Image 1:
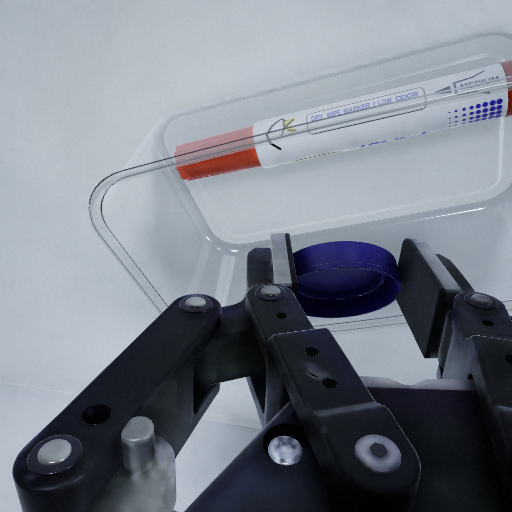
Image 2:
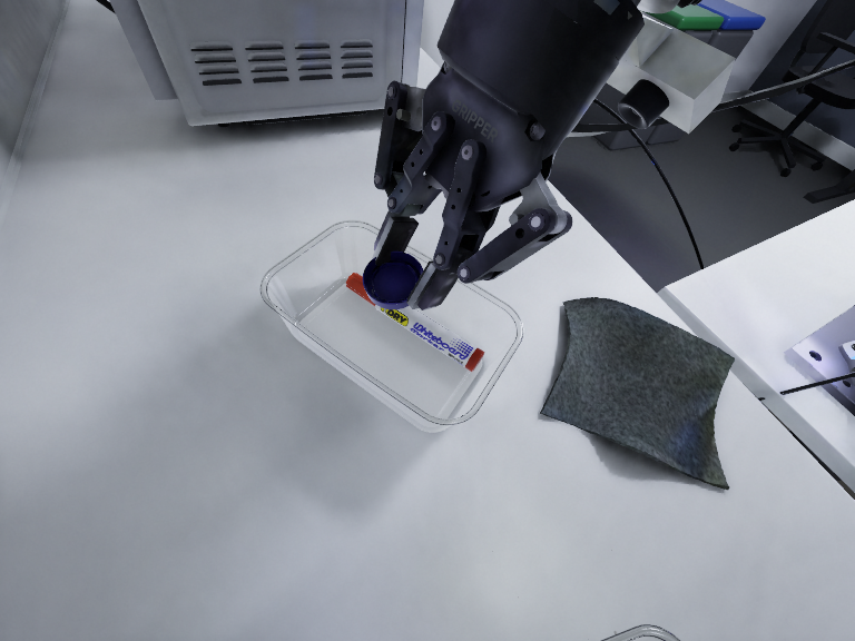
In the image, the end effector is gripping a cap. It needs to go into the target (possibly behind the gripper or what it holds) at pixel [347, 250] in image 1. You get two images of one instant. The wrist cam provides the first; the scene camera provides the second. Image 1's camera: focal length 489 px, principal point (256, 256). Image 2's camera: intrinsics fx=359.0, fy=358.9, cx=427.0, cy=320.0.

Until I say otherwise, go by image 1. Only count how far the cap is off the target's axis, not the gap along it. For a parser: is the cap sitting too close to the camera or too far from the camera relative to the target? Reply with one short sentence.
It is too close to the camera.
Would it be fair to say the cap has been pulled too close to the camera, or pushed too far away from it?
pulled
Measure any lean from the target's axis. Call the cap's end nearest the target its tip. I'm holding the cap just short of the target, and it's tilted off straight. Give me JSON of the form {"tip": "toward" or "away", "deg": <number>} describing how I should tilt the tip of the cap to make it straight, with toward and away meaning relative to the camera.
{"tip": "away", "deg": 13}
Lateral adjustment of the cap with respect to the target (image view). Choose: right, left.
Right
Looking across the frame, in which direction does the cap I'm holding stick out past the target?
To the left.
